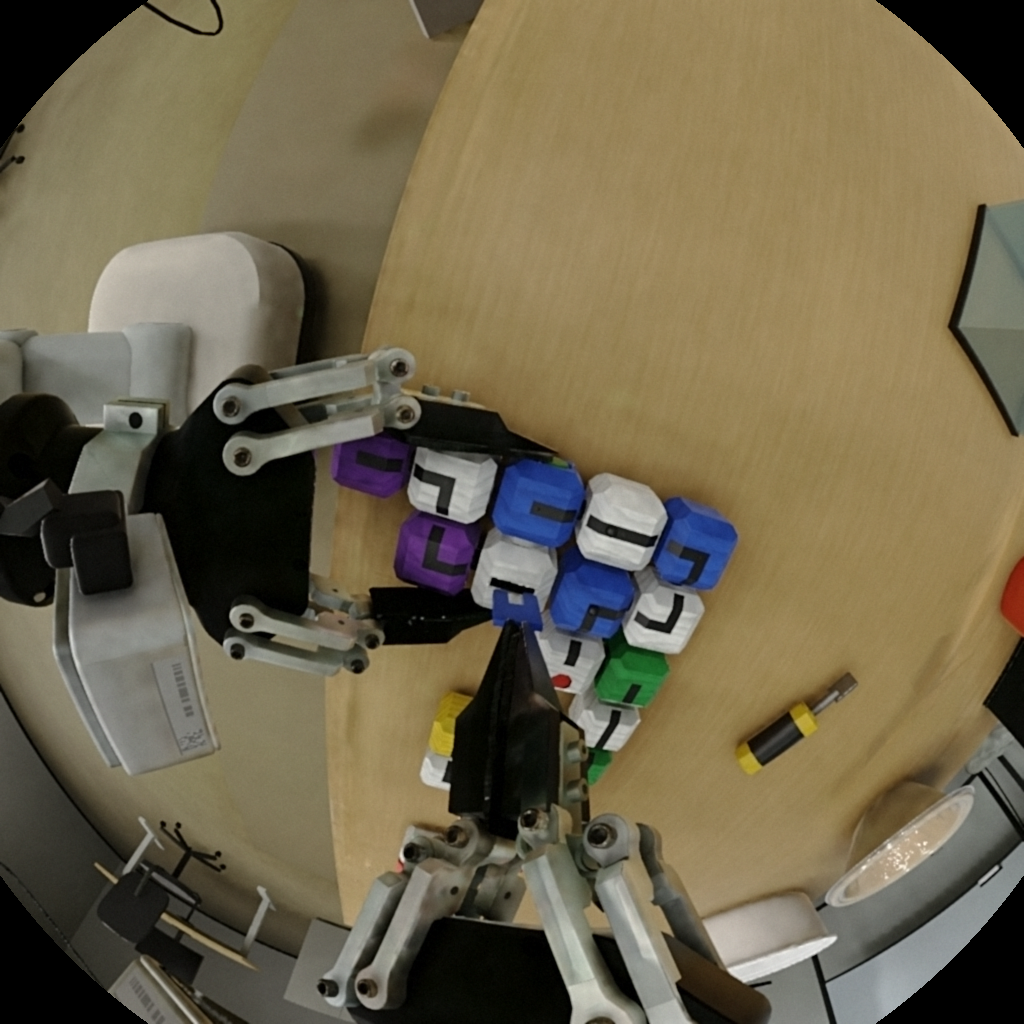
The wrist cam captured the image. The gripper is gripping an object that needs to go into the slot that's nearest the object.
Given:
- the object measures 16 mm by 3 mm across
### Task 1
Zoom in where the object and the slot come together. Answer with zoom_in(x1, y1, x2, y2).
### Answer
zoom_in(460, 530, 570, 640)
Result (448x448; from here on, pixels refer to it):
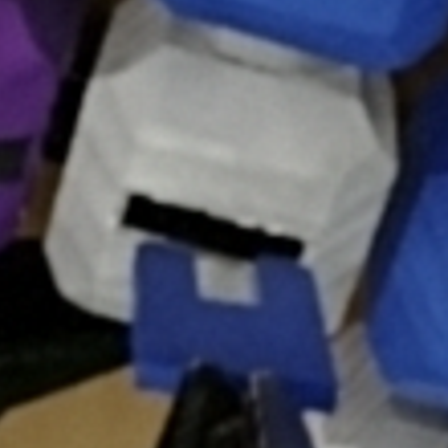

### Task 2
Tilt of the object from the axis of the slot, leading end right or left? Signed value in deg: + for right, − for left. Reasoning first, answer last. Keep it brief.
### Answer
Leading end at [220, 254]
20 mm back along its center line: [236, 374]
If it were straight, that would be at [203, 377]
The difference has a component of 32.1 px right
At about 12.69 px/mm, that's 32.1 / 12.69 = 2.5 mm
Its rear end leans asin(2.5 / 20) = 7° that way, so its leading end points left
Answer: -7

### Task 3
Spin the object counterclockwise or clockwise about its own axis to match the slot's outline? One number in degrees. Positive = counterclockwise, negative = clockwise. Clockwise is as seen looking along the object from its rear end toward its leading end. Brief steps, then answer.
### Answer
Across its leading end, its midline runs from [136, 242] to [303, 265]
Matched to the slot, that would run from [138, 235] to [301, 271]
So it's rolled about 5° counterclockwise
Answer: -5

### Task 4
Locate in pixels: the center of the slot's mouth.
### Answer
[212, 236]

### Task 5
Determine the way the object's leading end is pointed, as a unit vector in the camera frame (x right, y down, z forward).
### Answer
[-0.06, -0.31, 0.95]

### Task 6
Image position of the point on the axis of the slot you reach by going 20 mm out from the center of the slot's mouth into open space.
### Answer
[195, 355]

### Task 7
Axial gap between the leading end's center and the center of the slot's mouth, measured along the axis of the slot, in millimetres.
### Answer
3.0 mm

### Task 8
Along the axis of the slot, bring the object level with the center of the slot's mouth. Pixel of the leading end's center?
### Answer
[222, 238]
